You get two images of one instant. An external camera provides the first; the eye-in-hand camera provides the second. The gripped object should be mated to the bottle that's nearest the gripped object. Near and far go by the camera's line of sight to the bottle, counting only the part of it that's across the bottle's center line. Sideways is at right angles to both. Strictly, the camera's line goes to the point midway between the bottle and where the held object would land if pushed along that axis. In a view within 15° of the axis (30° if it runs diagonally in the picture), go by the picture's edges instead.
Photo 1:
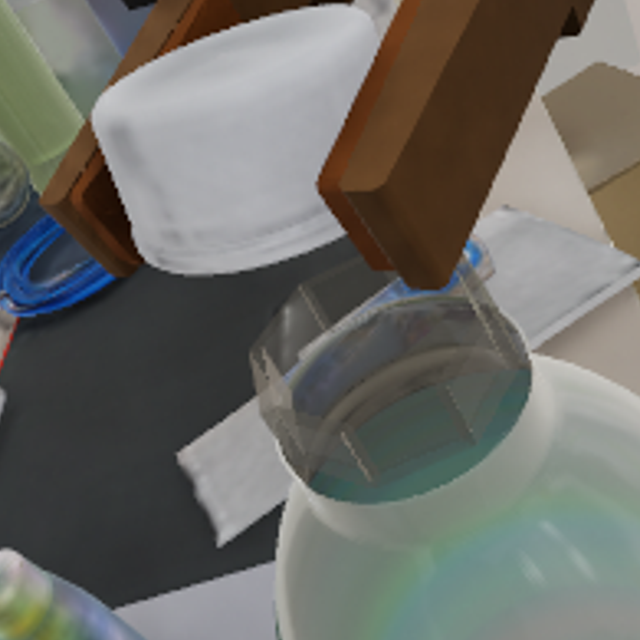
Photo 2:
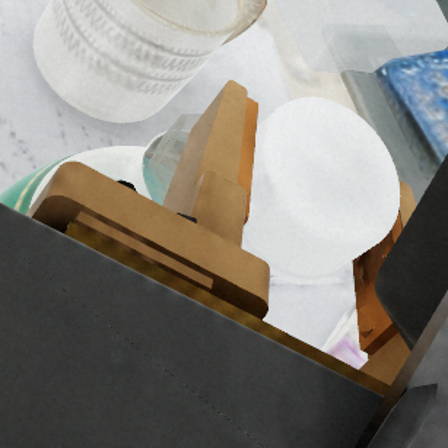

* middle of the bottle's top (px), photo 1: [364, 329]
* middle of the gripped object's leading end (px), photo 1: [275, 199]
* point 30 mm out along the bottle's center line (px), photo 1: [213, 60]
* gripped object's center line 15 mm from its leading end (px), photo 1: [228, 65]
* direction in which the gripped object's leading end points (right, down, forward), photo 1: [0.33, 0.86, 0.39]
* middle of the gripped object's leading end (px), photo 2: [289, 203]
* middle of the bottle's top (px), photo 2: [222, 161]
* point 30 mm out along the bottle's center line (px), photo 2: [312, 69]
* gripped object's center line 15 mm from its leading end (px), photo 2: [334, 169]
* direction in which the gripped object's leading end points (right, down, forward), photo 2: [-0.54, 0.53, 0.65]
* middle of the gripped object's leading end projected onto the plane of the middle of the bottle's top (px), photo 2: [263, 226]
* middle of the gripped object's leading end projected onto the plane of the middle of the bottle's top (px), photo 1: [309, 260]

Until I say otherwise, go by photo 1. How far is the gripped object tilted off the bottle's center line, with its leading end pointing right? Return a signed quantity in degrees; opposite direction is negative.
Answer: -10

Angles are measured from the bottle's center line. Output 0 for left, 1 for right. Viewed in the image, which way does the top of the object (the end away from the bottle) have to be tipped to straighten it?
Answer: 0

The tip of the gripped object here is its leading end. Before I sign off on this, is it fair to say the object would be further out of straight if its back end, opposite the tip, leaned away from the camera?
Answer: Yes

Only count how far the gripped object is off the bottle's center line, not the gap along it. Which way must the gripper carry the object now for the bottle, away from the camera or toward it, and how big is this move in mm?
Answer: Toward the camera, 15.3 mm.

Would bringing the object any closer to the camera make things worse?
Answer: No

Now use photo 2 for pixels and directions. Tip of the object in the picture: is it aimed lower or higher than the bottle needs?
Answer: higher

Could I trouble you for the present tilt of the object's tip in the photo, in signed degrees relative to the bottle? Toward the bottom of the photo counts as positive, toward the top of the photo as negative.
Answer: -2°
